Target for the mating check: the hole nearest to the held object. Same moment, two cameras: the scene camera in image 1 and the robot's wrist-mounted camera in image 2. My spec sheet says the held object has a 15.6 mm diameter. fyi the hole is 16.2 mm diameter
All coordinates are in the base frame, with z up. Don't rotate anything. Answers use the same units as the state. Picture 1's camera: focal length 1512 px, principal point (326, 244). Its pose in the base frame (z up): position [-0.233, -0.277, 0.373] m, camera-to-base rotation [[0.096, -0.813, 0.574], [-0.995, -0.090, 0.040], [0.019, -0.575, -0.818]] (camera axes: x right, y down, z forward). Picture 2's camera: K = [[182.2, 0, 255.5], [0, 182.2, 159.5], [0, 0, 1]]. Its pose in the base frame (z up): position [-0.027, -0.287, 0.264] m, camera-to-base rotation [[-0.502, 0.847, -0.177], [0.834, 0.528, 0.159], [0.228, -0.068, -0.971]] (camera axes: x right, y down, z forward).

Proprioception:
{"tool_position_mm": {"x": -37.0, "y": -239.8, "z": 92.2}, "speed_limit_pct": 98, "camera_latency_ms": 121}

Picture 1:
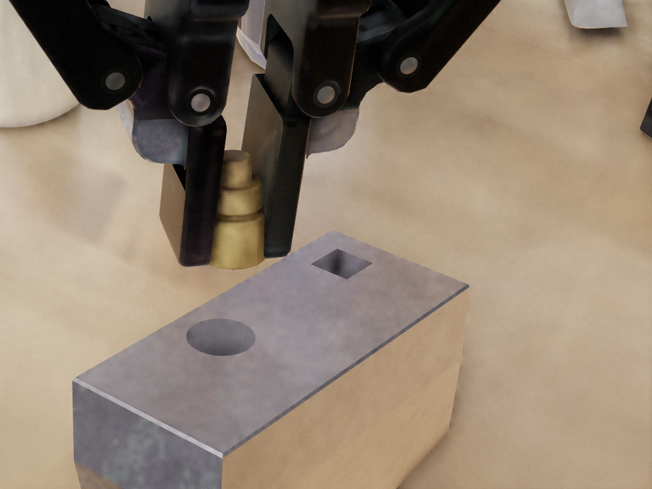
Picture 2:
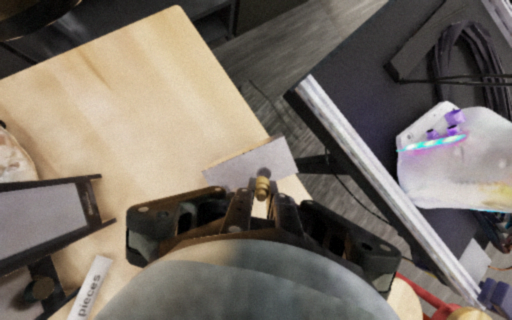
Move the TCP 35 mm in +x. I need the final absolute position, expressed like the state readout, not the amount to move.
{"x": -2.0, "y": -239.8, "z": 92.2}
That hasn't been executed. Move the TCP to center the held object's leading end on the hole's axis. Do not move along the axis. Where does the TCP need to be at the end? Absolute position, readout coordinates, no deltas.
{"x": -38.6, "y": -238.0, "z": 93.0}
